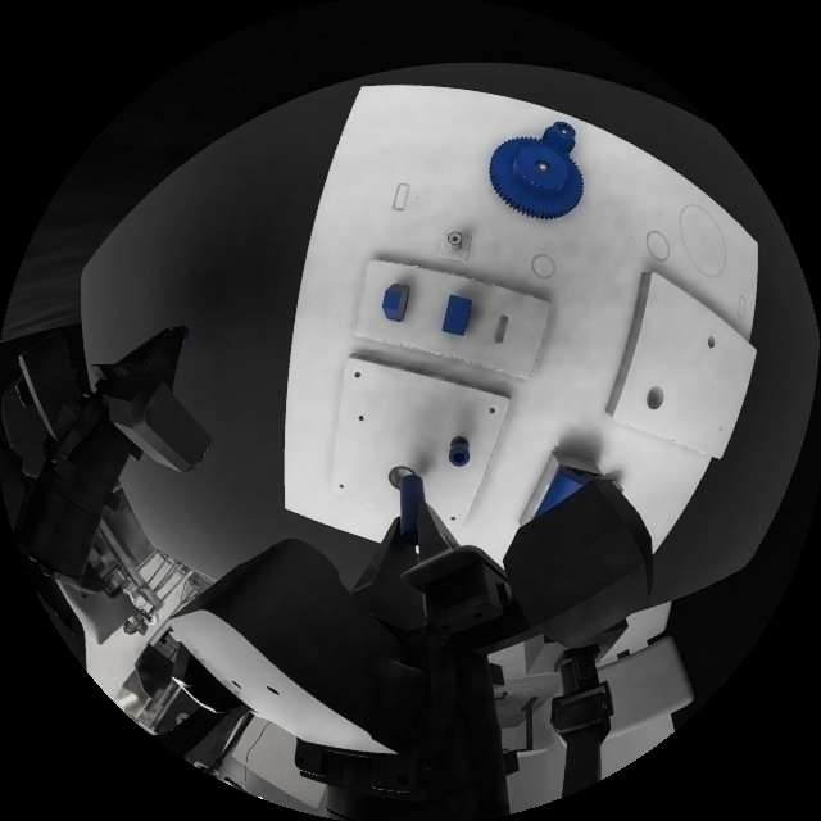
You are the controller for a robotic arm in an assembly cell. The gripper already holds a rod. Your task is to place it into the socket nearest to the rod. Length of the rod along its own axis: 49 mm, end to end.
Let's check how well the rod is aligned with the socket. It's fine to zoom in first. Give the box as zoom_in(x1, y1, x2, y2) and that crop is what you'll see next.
zoom_in(350, 440, 480, 570)
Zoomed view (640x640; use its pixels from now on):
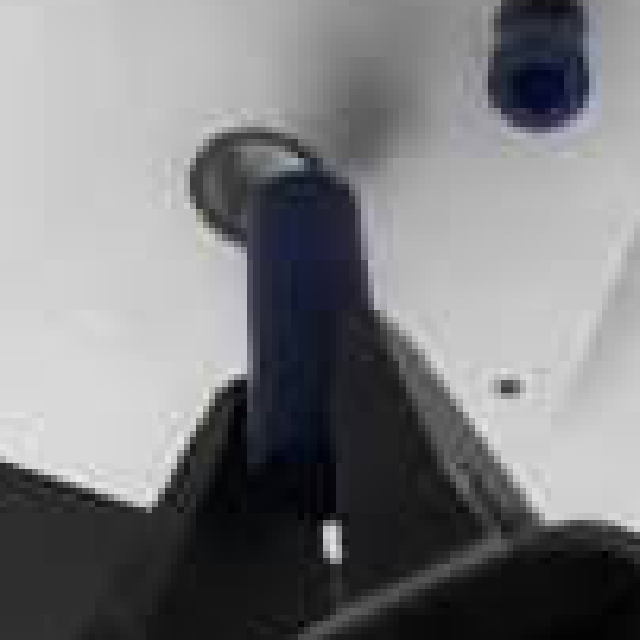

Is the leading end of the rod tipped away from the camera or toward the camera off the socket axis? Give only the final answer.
Toward

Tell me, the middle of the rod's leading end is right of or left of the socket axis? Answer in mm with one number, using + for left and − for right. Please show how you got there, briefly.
Leading end at x=302, y=212, socket at x=259, y=192
Gap along the axis ≈ 9.4 mm
Pushed straight in, it lands at x=313, y=178
Its miss has a component of 46.3 px right
Scale that way ≈ 6.86 px/mm
Offset = 46.3 / 6.86 = 6.7 mm
=> -6.7

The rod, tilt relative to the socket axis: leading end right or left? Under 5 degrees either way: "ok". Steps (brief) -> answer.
Leading end at x=302, y=212
30 mm back along its center line: x=314, y=366
If it were straight, that would be at x=261, y=341
The difference has a component of 59.4 px right
At about 8.21 px/mm, that's 59.4 / 8.21 = 7.2 mm
Its tail end leans asin(7.2 / 30) = 14° that way, so its leading end points left
=> Left

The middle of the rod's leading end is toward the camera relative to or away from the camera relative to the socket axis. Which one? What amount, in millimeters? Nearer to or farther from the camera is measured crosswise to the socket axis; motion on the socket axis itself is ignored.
Toward, 5.4 mm

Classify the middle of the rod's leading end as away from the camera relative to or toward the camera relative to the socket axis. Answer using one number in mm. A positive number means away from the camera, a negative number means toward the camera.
-5.4
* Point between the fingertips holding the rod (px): x=313, y=375
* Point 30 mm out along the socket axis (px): x=214, y=310
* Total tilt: 14 degrees
